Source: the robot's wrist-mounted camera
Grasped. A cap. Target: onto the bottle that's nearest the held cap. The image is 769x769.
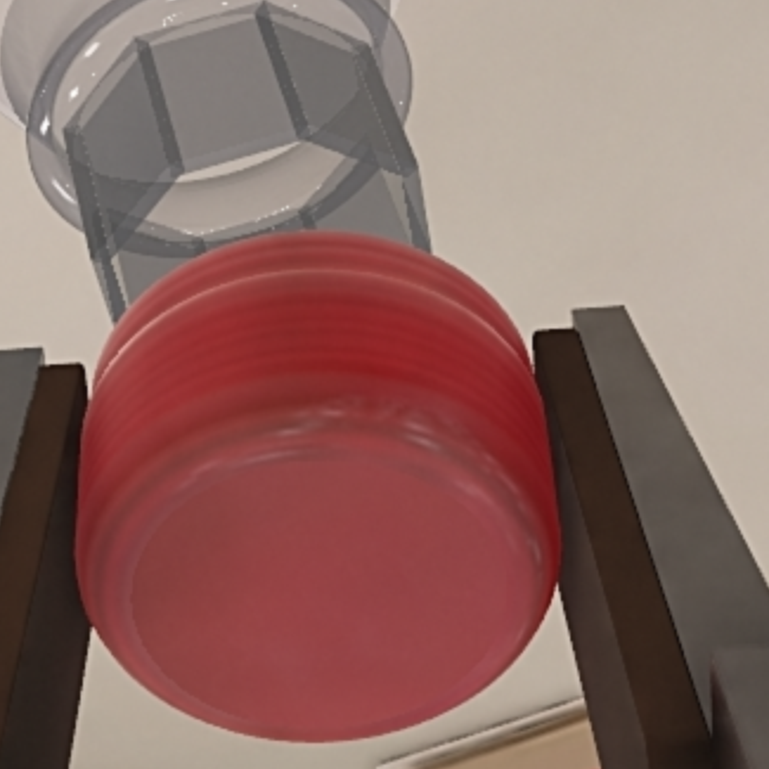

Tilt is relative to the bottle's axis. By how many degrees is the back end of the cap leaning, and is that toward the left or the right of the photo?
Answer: 10°, toward the left.
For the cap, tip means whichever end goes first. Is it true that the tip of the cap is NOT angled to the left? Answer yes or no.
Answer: yes
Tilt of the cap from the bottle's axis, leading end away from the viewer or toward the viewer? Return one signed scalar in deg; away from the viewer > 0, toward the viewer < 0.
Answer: 13
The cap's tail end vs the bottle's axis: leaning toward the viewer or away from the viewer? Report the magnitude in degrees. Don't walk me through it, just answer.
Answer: 13° toward
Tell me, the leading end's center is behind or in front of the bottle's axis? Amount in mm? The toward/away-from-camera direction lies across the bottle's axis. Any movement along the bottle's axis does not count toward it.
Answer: 2.8 mm behind
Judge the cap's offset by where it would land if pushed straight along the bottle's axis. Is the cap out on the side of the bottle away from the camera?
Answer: Yes
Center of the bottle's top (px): (267, 257)
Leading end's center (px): (313, 404)
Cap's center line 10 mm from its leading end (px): (317, 505)
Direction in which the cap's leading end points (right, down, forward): [-0.01, -0.49, 0.87]
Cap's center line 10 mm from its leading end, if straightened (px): (349, 519)
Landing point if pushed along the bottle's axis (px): (274, 280)
